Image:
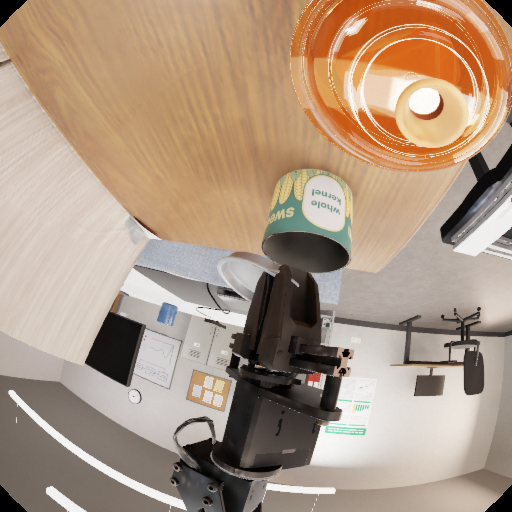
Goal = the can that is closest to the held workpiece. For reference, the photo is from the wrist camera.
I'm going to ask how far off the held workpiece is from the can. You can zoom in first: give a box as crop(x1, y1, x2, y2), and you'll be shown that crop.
crop(110, 120, 370, 380)
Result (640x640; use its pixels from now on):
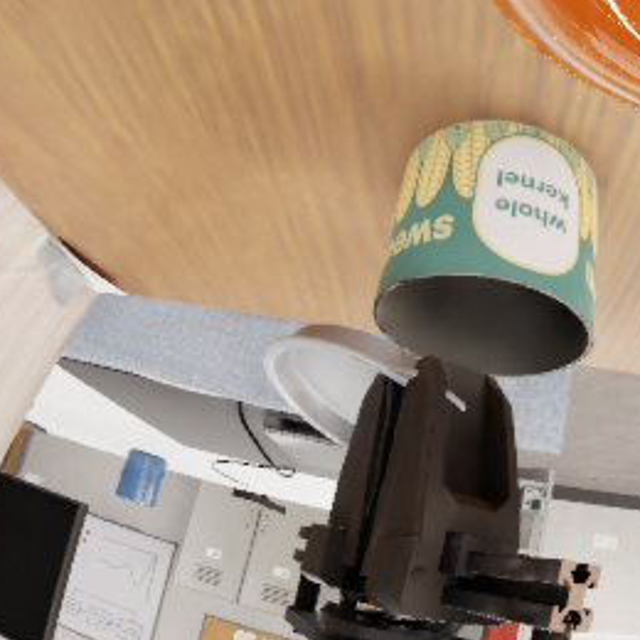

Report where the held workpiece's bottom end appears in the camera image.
(382, 394)

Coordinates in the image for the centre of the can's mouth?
(481, 332)

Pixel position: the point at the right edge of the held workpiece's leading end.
(480, 440)

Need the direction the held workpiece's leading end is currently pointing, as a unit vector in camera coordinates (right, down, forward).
[0.47, -0.76, 0.46]

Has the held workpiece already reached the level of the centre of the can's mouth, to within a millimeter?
No

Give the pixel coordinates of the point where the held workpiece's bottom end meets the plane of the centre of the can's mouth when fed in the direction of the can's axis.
(399, 316)

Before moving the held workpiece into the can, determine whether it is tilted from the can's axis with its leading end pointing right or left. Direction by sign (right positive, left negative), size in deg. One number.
15

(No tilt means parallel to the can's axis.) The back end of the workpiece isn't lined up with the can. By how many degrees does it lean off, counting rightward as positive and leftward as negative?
-15°

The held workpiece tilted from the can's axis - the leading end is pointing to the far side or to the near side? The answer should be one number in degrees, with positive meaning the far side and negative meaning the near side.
8
